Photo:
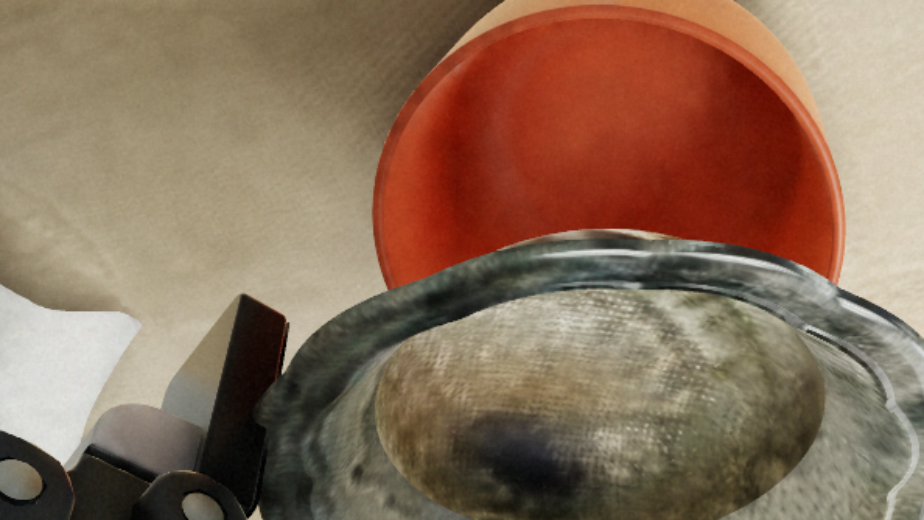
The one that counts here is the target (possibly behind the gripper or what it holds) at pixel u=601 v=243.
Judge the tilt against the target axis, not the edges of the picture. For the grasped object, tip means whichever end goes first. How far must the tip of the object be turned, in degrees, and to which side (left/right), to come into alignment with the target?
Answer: 11 degrees, right
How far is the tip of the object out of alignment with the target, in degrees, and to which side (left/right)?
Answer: 11 degrees, left
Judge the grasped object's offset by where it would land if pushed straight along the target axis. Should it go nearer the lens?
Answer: Yes
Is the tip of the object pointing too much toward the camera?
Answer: Yes
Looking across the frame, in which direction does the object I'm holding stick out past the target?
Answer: To the right.
